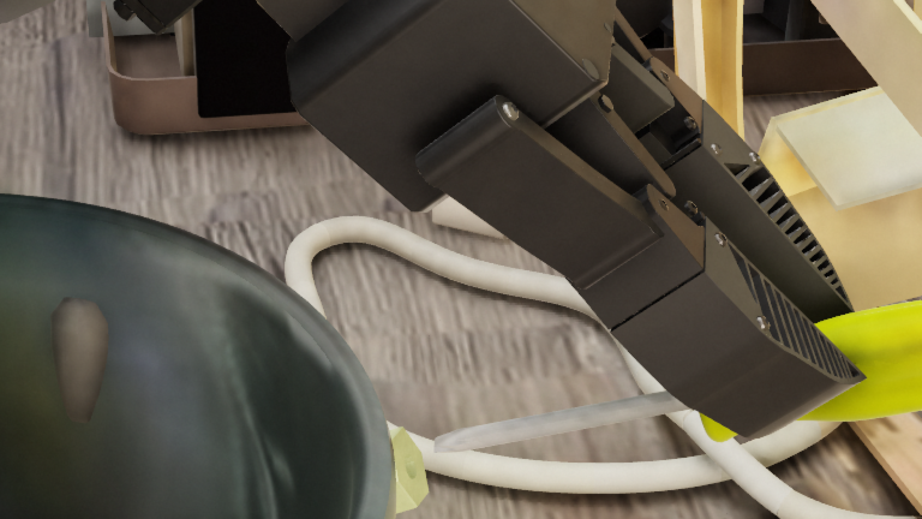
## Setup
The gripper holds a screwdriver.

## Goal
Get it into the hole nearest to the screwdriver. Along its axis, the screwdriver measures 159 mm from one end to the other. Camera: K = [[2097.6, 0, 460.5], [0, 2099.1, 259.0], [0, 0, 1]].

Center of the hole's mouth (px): (410, 466)
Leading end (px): (434, 445)
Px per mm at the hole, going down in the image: 3.9
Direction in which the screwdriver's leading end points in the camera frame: [-0.95, 0.20, 0.25]

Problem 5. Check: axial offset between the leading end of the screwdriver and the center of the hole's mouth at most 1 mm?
No
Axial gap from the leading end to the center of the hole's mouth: 8.3 mm
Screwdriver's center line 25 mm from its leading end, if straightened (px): (522, 418)
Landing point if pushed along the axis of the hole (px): (405, 453)

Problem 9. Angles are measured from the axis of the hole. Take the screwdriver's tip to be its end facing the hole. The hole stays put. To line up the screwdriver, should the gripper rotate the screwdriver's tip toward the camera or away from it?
Rotate the tip 5° away from the camera.
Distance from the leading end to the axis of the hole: 3.5 mm
